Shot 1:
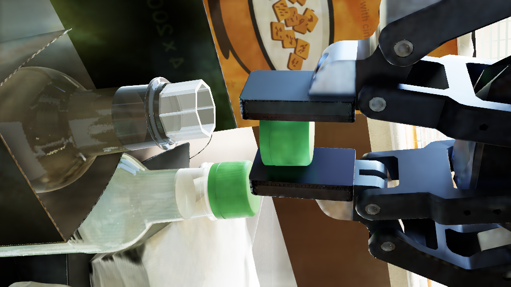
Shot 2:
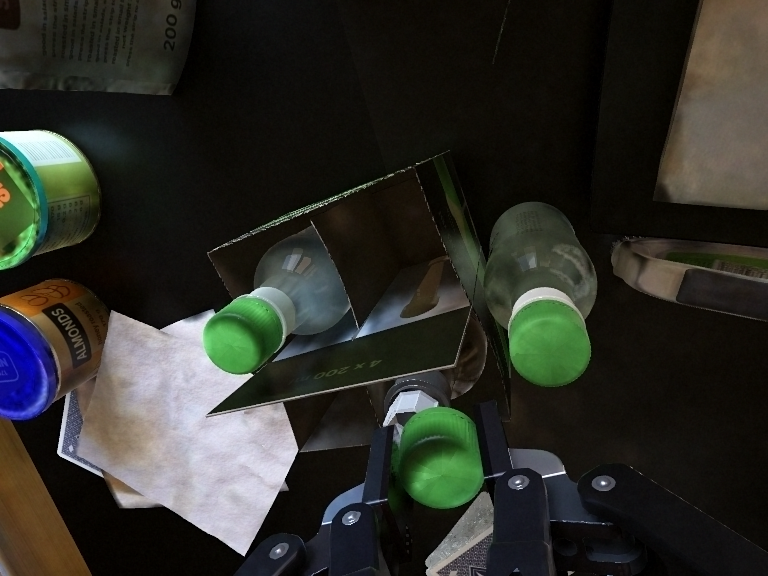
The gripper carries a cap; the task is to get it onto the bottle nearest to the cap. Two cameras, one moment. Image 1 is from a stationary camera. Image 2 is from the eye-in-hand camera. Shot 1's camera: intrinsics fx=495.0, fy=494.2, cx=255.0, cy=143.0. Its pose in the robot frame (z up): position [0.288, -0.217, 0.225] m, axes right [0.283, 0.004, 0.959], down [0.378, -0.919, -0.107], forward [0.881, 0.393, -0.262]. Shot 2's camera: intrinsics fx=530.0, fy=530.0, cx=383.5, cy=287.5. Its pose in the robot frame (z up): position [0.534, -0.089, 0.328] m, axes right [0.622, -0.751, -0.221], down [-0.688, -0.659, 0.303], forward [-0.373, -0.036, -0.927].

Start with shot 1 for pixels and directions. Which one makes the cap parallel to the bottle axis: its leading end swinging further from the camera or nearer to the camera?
further
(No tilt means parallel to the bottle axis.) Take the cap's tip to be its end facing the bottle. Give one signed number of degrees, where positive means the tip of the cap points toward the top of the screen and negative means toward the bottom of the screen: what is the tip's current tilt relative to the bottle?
7
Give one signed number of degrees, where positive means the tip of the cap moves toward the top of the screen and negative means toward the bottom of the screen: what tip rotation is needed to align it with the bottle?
-7
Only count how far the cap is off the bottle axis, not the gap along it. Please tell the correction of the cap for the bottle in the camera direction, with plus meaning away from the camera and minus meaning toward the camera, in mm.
-12.0 mm
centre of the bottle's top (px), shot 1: x=206, y=108
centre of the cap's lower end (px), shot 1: x=265, y=130
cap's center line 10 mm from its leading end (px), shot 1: x=292, y=130
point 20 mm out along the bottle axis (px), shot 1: x=260, y=101
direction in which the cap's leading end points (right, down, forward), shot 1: [-0.98, -0.02, 0.20]
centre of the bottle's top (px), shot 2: x=410, y=432
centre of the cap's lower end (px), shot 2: x=440, y=442
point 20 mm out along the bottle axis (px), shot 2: x=399, y=466
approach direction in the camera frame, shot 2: [0.22, -0.30, 0.93]
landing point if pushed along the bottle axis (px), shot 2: x=446, y=413
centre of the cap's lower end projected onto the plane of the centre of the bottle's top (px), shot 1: x=220, y=135
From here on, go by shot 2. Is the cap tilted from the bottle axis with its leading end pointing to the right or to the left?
left
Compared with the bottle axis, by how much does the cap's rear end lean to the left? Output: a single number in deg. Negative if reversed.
-8
